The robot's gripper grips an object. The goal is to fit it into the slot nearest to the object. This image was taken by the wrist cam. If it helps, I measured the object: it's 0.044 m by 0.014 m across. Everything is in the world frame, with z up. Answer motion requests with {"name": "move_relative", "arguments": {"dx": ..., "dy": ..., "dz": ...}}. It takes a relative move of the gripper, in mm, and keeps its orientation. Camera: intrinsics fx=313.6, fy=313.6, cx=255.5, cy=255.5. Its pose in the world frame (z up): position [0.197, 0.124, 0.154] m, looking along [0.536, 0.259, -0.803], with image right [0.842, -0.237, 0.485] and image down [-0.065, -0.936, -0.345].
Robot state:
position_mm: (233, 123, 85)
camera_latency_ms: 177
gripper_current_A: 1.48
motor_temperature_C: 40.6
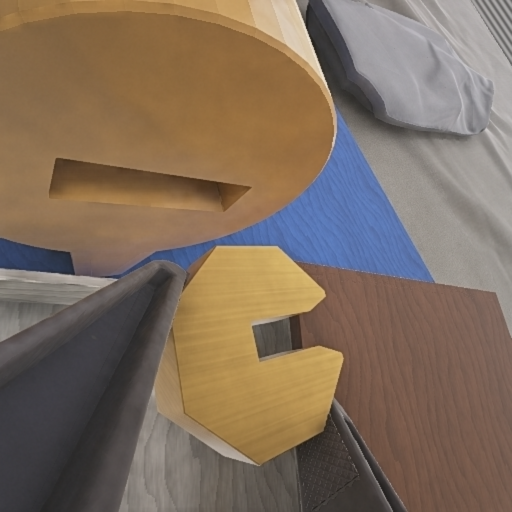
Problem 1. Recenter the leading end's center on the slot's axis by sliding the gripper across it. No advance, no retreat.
{"name": "move_relative", "arguments": {"dx": -16, "dy": 0, "dz": 0}}
